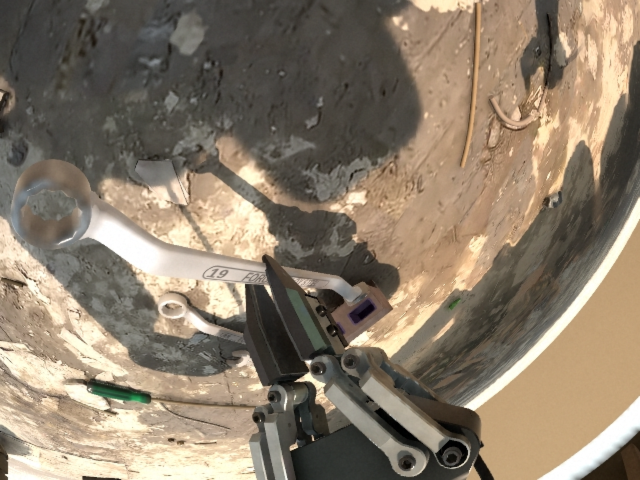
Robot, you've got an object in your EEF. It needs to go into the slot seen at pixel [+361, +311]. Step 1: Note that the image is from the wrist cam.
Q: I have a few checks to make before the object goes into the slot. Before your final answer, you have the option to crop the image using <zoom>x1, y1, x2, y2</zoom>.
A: <zoom>320, 240, 420, 340</zoom>
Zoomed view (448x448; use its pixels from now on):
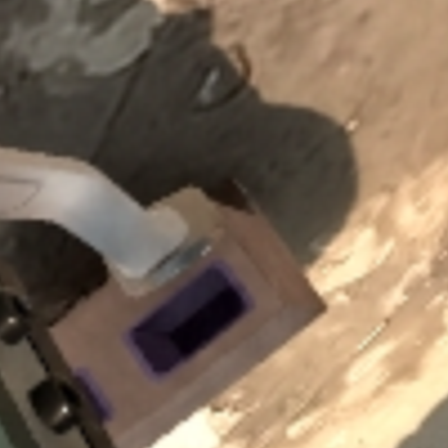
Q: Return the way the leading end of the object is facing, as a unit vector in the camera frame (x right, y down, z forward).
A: [0.41, 0.19, 0.89]
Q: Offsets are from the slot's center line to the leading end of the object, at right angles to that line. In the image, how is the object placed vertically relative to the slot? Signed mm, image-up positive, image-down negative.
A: +18 mm
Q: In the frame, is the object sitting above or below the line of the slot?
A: Above
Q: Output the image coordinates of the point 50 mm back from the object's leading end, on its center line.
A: (106, 241)
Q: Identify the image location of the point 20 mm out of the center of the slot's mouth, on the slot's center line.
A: (160, 320)
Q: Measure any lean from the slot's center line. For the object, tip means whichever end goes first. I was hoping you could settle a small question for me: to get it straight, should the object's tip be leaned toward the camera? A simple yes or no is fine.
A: Yes
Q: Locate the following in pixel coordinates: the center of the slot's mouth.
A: (187, 321)
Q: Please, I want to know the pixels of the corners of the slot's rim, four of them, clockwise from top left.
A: (127, 333), (215, 262), (249, 307), (159, 378)
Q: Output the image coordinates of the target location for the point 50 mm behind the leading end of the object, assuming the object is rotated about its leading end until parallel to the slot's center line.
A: (96, 222)
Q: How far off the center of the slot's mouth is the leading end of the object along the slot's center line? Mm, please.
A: Can't tell exactly from this far: probably 8 to 39 mm. A closer look would settle it.
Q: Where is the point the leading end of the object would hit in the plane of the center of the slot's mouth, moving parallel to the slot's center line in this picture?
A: (215, 250)
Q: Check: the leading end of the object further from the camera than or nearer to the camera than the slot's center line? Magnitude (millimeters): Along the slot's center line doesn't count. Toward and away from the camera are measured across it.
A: nearer, 5 mm
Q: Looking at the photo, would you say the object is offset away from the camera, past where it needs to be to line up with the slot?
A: No
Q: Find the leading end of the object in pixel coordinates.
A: (181, 242)
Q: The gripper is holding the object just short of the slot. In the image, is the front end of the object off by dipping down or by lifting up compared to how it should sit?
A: up
